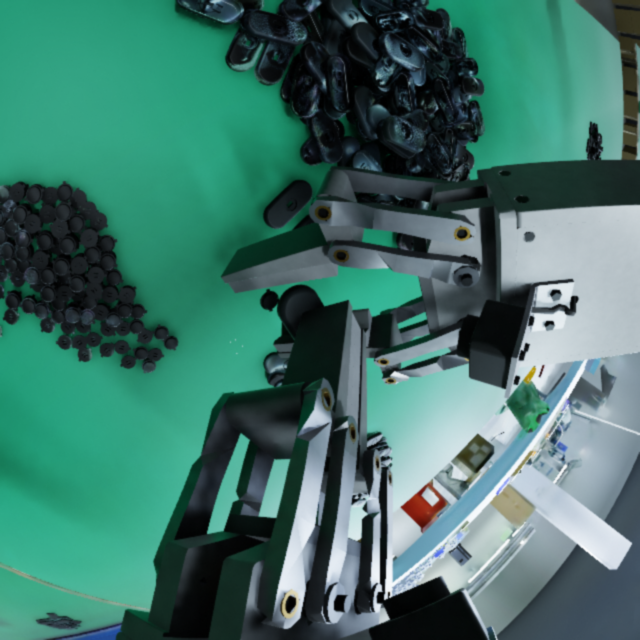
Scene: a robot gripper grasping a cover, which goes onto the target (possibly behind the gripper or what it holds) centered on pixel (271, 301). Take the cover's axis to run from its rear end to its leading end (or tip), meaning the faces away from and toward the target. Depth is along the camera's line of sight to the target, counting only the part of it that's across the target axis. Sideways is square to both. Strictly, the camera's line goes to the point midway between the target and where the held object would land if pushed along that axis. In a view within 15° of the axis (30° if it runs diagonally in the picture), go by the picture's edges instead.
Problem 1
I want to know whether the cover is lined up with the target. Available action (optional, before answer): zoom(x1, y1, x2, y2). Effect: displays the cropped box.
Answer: zoom(250, 260, 370, 380)
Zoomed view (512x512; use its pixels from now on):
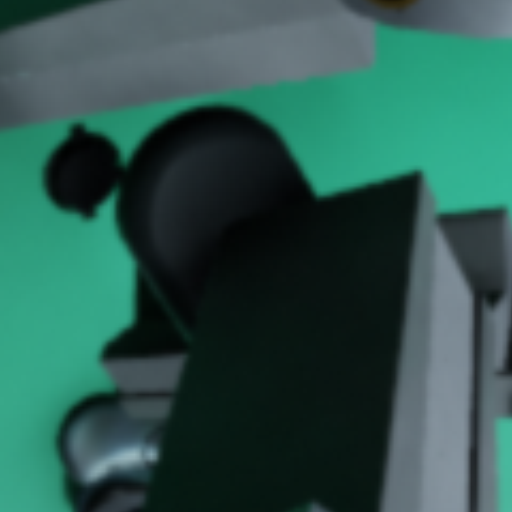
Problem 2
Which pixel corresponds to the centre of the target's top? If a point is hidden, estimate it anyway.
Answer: x=89, y=178
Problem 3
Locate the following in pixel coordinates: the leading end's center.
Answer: x=251, y=273
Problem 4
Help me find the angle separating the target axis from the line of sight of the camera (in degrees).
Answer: 34.6°
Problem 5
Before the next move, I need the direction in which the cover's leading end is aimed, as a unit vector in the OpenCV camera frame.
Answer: [-0.49, -0.38, 0.78]
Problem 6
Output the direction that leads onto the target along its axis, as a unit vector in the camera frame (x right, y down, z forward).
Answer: [-0.54, -0.42, 0.73]
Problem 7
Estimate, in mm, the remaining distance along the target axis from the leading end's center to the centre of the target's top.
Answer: 34.8 mm
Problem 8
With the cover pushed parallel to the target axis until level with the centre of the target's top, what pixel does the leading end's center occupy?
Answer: x=118, y=160
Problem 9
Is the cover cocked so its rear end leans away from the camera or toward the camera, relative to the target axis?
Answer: toward
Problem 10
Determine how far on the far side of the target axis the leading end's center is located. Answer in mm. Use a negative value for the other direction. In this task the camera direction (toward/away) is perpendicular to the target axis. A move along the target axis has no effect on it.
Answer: 1.5
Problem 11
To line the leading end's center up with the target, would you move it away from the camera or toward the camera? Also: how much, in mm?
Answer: toward, 1.5 mm
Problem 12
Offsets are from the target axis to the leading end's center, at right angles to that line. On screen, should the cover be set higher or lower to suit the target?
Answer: lower
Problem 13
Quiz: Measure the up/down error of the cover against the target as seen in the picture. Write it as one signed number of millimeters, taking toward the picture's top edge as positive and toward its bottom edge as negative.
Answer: +4.3 mm
